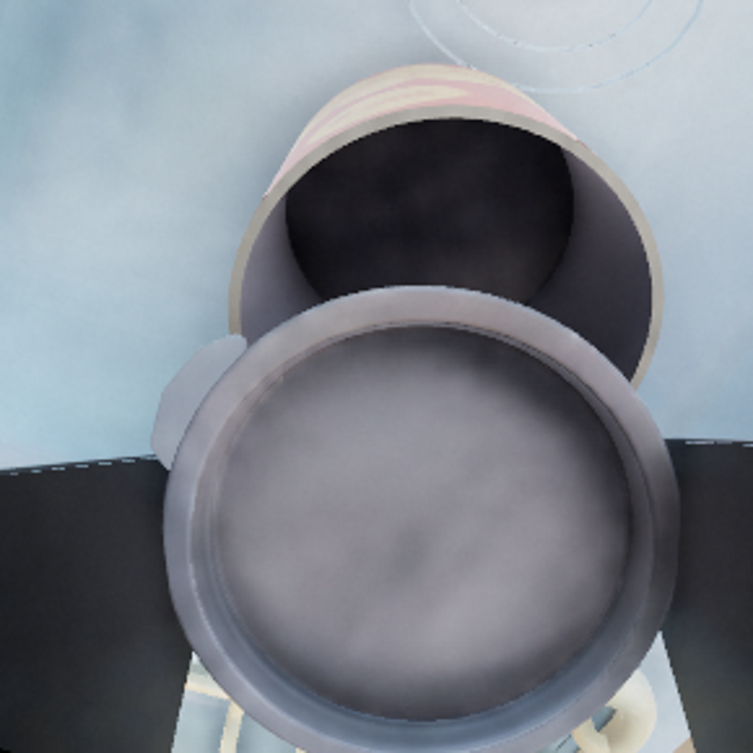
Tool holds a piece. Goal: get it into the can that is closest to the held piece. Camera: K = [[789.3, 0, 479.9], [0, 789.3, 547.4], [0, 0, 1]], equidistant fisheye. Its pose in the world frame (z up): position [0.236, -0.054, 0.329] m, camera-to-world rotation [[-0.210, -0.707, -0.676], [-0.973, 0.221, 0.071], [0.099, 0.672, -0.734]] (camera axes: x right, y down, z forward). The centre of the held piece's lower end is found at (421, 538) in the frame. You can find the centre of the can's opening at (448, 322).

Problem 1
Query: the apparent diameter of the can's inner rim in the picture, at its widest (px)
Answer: 412 px

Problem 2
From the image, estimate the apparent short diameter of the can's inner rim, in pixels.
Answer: 365 px

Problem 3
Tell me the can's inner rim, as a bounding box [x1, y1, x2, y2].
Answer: [240, 118, 652, 486]

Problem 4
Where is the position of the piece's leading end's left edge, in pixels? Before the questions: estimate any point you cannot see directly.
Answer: (211, 560)

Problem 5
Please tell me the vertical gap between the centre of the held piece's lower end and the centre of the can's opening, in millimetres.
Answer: 22.1 mm

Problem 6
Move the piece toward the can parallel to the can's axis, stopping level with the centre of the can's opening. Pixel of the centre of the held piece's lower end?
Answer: (415, 443)

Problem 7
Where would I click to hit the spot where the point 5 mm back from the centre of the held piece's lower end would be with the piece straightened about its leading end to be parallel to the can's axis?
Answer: (423, 564)

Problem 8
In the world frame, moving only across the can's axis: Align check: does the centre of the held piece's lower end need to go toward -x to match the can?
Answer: no

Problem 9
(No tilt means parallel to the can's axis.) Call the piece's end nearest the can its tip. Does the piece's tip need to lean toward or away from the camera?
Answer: It needs to lean toward the camera.

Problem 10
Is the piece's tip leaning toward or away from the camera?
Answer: It's leaning away from the camera.

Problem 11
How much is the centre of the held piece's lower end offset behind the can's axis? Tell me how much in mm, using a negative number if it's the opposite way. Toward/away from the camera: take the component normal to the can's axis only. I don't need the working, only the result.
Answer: 20.1

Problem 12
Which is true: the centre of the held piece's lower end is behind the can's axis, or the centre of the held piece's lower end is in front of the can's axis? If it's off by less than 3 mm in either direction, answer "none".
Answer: behind

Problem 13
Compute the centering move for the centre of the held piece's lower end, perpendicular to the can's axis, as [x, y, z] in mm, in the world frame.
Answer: [18.8, -9.7, 0.0]

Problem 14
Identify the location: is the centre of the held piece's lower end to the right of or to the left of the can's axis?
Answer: left

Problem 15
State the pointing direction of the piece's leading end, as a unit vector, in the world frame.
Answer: [-0.37, 0.07, -0.93]

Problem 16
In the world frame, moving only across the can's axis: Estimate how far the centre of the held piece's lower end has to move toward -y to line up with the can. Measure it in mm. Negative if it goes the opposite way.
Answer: 9.7
